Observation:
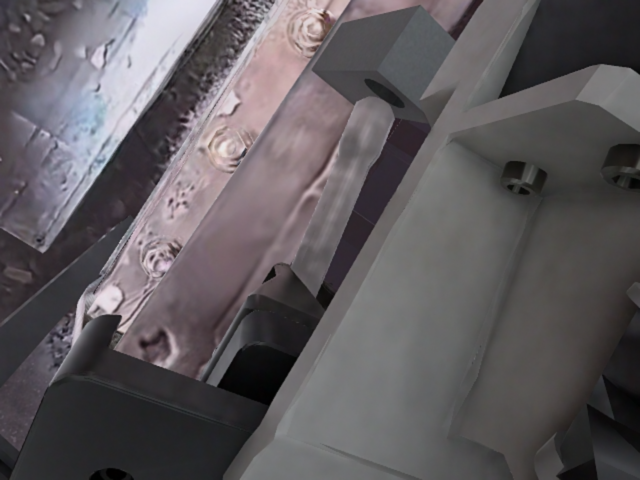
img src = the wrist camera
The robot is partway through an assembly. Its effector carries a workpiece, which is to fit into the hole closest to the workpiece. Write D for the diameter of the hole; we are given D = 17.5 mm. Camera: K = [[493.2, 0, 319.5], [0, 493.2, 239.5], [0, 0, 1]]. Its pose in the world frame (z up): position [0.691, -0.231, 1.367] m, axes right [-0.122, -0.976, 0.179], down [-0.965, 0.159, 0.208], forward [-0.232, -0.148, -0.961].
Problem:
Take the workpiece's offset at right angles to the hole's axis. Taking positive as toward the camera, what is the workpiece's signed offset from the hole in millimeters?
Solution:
+4 mm

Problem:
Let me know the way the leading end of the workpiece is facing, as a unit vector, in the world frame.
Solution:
[0.80, -0.54, -0.26]

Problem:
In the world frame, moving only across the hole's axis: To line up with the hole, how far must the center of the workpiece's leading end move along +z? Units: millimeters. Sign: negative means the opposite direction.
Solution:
-4

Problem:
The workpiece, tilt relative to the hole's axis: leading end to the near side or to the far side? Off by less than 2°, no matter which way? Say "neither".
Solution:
far side

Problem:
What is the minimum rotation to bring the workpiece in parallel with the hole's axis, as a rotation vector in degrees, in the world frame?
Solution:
[-10, -11, -8]

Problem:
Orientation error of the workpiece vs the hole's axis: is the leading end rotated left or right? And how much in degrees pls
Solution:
11° left

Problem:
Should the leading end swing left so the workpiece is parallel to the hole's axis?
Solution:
no
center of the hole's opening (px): (384, 93)
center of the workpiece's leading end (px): (377, 104)
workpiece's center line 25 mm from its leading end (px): (351, 167)
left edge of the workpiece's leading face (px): (361, 97)
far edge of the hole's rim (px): (381, 98)
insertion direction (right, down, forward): [0.56, -0.82, -0.07]
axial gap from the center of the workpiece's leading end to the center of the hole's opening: 5 mm
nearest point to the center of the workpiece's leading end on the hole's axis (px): (376, 106)
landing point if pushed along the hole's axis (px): (386, 91)
